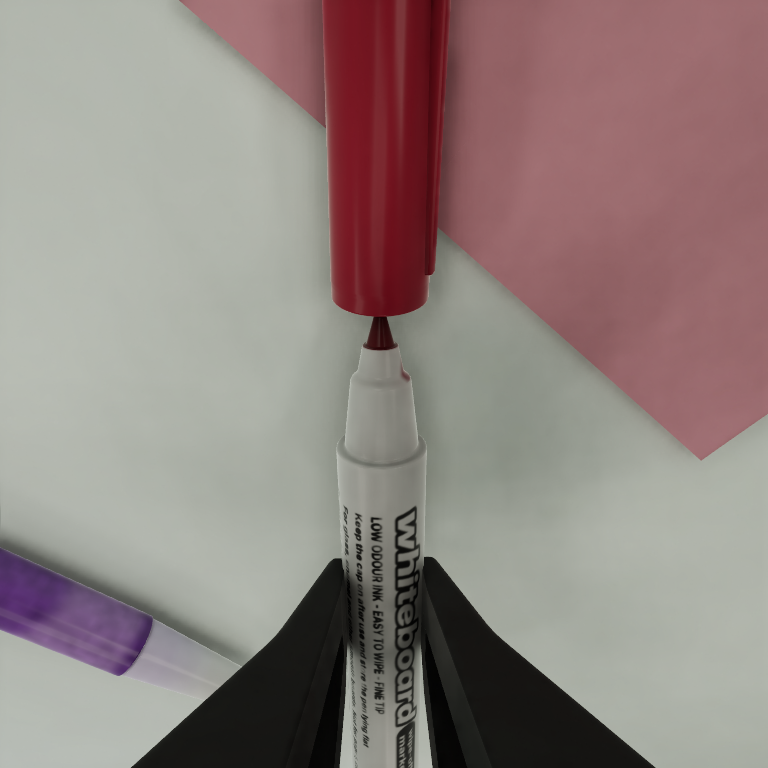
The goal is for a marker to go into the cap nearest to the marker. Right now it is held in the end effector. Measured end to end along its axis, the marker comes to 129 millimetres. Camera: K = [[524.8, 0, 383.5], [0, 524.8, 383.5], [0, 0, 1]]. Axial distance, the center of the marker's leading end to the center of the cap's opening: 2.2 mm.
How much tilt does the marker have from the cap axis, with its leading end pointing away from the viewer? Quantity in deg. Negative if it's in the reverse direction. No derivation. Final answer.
11
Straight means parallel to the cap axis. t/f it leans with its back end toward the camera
true
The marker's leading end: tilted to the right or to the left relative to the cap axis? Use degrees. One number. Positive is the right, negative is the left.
-1
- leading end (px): [379, 308]
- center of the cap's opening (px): [380, 296]
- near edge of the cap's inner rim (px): [380, 314]
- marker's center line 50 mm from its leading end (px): [382, 555]
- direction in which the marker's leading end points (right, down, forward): [-0.01, -0.93, -0.38]
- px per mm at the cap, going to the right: 6.2
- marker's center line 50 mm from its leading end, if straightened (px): [379, 521]
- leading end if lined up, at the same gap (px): [380, 308]
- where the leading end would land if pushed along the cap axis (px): [379, 296]
